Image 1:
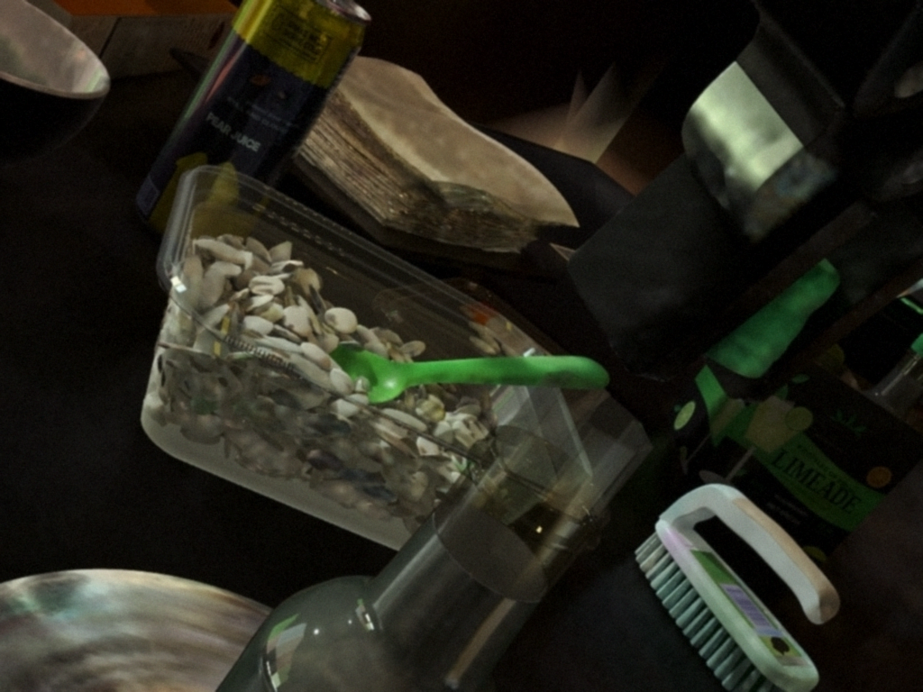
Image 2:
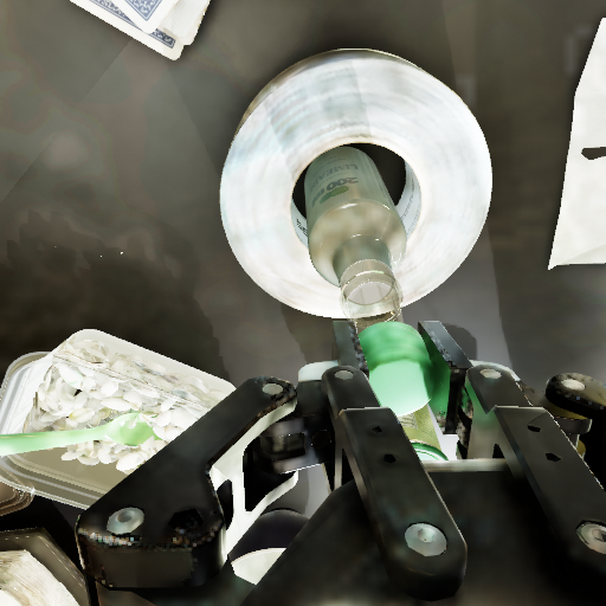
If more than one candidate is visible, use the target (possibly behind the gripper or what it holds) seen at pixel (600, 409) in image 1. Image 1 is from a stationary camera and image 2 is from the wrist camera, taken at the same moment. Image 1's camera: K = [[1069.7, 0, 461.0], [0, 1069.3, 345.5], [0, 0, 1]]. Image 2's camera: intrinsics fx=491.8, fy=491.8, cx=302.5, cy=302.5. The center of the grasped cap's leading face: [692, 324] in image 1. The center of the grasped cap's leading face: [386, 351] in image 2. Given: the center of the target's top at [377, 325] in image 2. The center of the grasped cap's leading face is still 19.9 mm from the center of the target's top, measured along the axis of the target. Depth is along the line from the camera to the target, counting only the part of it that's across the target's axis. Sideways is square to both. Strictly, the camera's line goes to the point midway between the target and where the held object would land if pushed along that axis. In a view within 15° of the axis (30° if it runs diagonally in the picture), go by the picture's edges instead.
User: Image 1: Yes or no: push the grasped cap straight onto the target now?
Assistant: No. Shift the grasped cap 3 mm left. Then slide it straight on.
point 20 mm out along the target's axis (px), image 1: [677, 310]
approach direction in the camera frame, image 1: [-0.55, 0.77, 0.32]
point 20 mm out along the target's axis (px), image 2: [386, 359]
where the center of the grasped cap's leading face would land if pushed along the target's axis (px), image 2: [378, 318]
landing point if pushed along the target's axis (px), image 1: [614, 423]
